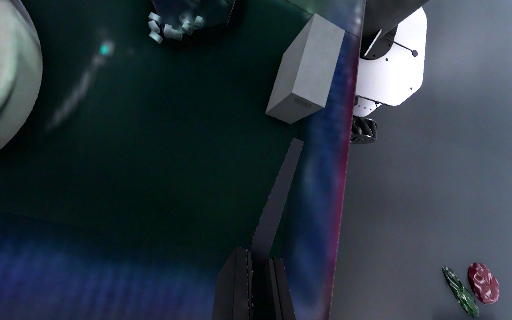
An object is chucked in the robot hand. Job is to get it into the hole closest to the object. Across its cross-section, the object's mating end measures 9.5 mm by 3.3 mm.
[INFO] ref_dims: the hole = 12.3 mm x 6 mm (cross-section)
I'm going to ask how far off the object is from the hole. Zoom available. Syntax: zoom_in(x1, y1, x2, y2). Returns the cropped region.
zoom_in(240, 60, 370, 190)
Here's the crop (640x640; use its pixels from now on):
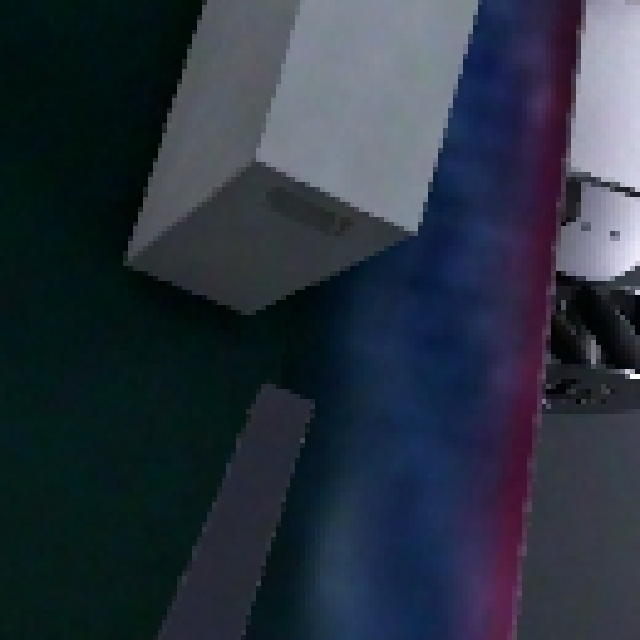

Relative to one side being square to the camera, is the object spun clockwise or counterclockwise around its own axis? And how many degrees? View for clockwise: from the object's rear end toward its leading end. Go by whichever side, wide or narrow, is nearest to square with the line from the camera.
Unclear from this view: somewhere between 40 degrees clockwise and 9 degrees clockwise. I'd look again from closer, or from another side.

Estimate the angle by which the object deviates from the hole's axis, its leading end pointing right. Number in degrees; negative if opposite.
4

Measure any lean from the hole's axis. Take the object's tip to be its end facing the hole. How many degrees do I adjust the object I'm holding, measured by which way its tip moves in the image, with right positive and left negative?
-4°

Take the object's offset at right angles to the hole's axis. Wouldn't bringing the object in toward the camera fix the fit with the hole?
Yes

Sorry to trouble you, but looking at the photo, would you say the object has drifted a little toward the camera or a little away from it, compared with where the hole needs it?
away

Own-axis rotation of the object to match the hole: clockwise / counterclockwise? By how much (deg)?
Hard to tell from this view: probably between 34 degrees clockwise and 2 degrees clockwise. I'd look again from closer, or from another side.

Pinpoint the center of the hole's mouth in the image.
[305, 212]

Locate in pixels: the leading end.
[288, 393]

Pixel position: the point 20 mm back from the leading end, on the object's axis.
[235, 538]

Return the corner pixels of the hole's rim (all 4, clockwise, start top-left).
[253, 201], [275, 185], [358, 223], [333, 237]

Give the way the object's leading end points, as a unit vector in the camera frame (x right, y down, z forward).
[0.36, -0.93, 0.11]

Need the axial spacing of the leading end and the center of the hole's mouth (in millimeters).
22.7

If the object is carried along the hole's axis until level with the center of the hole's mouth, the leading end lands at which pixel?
[332, 232]

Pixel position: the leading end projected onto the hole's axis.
[259, 376]

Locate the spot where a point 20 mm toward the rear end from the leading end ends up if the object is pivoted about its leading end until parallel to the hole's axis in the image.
[247, 541]
